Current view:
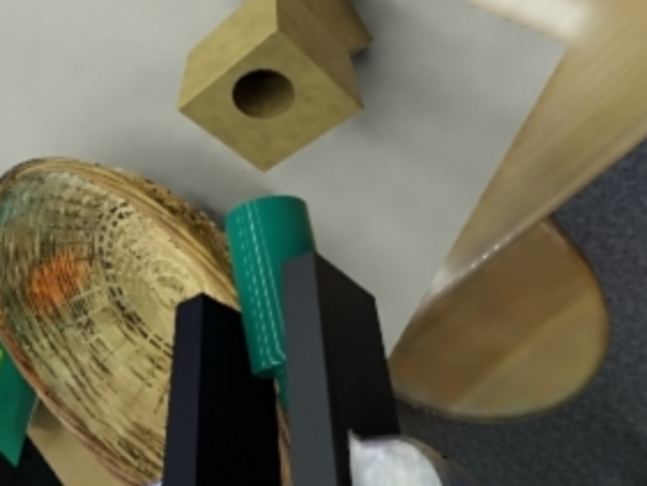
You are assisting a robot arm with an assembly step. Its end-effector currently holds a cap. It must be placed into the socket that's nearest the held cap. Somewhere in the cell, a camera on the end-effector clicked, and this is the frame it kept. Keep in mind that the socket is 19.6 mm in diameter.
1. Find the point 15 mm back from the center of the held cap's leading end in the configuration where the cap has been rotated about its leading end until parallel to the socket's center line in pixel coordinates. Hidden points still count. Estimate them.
(267, 277)
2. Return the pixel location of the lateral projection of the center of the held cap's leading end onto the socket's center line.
(265, 229)
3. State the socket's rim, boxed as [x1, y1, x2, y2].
[232, 69, 294, 118]
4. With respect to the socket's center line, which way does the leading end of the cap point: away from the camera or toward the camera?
toward
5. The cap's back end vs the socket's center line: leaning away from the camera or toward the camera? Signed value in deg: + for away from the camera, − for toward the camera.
14
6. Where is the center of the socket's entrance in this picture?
(263, 95)
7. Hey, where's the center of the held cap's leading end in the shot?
(266, 215)
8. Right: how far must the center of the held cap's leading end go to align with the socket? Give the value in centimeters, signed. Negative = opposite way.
-0.03
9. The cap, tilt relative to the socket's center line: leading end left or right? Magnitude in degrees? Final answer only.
left, 10°
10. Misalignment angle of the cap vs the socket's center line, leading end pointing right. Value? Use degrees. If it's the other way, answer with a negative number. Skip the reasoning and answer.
-10
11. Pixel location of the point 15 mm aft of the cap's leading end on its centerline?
(280, 283)
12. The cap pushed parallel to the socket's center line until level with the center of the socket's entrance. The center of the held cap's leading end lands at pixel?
(264, 81)
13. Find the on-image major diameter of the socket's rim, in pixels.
63 px
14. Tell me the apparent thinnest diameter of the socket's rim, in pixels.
49 px
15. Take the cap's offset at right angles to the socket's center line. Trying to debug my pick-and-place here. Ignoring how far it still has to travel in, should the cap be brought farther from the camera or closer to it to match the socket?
Farther
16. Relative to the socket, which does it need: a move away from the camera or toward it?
away
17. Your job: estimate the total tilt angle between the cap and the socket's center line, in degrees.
17°
